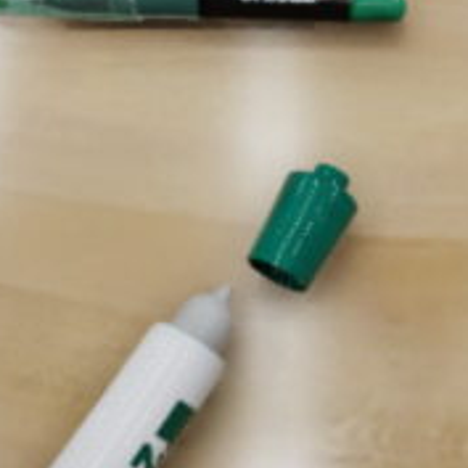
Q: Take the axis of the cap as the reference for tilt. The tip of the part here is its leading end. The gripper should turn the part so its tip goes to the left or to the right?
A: So the tip goes to the left.

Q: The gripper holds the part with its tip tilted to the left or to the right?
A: The tip is tilted to the right.

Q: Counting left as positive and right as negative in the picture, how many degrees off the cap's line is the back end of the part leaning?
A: 2°

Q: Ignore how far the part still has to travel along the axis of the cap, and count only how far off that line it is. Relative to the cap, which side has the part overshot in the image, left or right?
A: Left

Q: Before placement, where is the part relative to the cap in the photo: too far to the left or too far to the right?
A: It's too far to the left.

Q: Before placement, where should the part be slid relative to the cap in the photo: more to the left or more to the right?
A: It should be slid more to the right.
